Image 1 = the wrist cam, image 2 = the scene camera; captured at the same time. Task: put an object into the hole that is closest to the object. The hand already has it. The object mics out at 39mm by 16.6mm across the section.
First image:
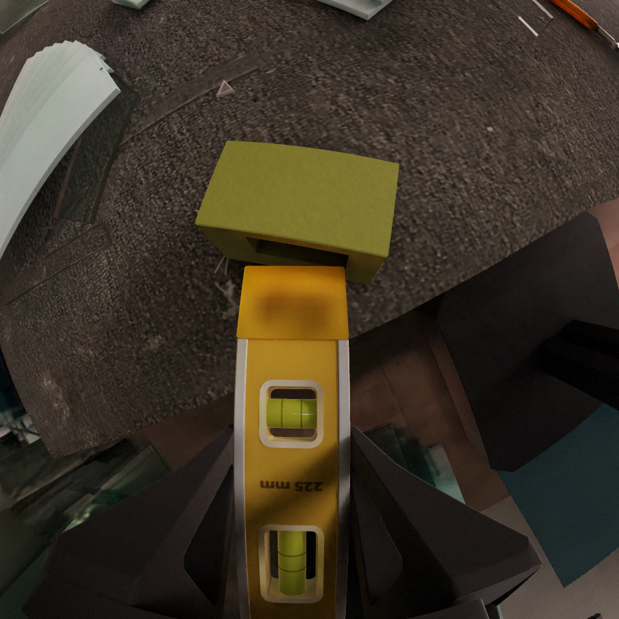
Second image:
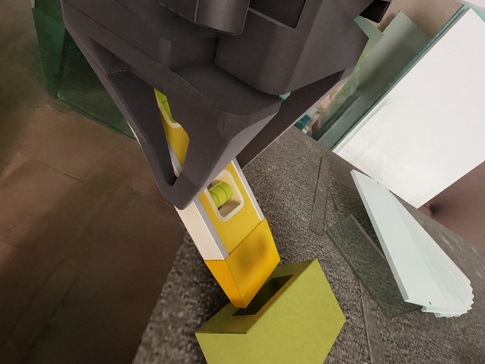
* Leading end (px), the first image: (294, 269)
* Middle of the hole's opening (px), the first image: (298, 253)
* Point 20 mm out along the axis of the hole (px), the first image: (287, 300)
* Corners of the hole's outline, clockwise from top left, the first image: (245, 236), (349, 255), (345, 269), (255, 252)
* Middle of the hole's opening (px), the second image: (264, 293)
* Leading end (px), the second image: (259, 282)
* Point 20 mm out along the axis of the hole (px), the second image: (250, 261)
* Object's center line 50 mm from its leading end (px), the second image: (219, 206)
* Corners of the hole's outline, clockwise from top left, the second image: (231, 315), (272, 278), (294, 274), (255, 314)
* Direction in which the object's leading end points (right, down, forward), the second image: [0.43, 0.88, 0.18]
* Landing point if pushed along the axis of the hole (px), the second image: (264, 293)
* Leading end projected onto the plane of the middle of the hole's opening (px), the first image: (298, 253)
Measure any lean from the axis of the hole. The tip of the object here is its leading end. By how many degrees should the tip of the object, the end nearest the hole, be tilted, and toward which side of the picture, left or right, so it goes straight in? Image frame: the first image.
10.5° to the right
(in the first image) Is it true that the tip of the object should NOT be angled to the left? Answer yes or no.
yes
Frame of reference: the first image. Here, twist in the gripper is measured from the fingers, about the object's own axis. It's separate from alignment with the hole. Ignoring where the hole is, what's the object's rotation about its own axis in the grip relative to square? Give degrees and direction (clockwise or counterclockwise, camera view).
2.3° counterclockwise
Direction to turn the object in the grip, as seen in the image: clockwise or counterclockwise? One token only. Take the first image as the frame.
clockwise
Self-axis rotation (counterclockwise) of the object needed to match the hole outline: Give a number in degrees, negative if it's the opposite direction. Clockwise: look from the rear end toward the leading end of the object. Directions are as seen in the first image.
2.6
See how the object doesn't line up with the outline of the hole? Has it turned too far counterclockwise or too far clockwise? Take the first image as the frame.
clockwise
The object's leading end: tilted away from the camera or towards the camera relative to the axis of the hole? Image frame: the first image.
Away
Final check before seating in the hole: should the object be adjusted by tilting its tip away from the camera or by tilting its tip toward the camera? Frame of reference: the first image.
It should be adjusted by tilting its tip 10.6° toward the camera.
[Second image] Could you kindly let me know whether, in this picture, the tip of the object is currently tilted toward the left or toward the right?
The tip is tilted toward the right.
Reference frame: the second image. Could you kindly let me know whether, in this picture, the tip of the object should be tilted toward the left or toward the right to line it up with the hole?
The tip should be tilted toward the left.
